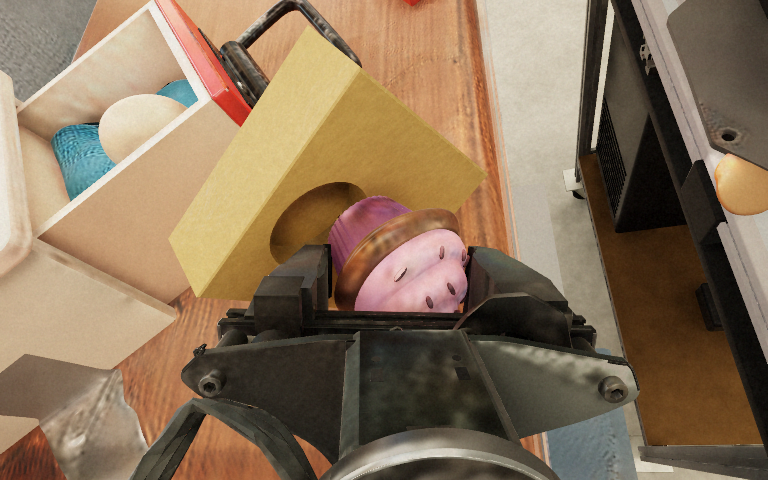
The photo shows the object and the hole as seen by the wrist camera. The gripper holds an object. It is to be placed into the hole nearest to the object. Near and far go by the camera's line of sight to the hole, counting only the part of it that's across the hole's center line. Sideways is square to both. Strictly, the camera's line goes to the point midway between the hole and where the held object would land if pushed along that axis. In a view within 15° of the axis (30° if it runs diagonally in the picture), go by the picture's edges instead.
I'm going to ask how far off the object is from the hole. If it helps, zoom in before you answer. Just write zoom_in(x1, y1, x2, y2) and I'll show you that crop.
zoom_in(180, 90, 460, 370)
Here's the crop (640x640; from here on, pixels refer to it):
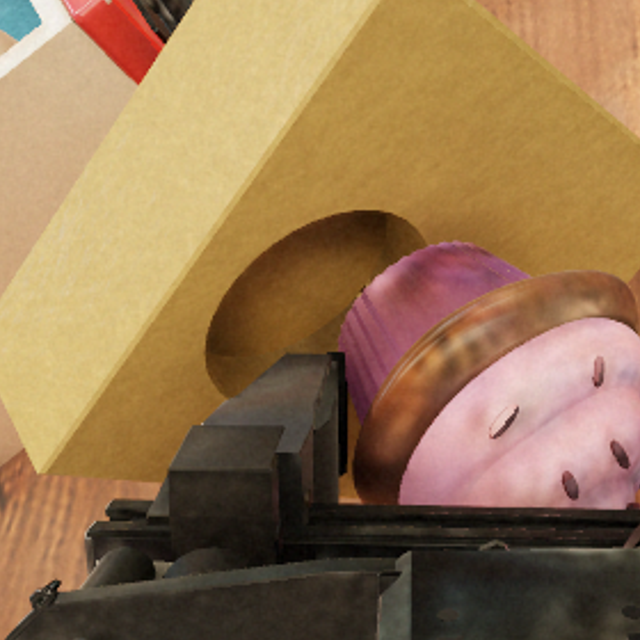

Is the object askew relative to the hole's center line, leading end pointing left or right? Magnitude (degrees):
1 degree right

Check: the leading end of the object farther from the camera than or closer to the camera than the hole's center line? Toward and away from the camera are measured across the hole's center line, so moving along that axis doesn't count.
farther

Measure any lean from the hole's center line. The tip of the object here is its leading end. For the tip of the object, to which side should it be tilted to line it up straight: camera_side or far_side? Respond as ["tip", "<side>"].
["tip", "far_side"]

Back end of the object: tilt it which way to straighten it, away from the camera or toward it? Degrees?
Toward the camera, 2°

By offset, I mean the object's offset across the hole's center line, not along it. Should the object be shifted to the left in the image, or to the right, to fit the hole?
It should be shifted to the left.
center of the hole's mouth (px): (324, 315)
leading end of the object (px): (413, 309)
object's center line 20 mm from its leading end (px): (481, 391)
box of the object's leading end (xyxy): [332, 236, 489, 376]
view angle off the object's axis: 57 degrees
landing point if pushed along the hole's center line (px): (411, 306)
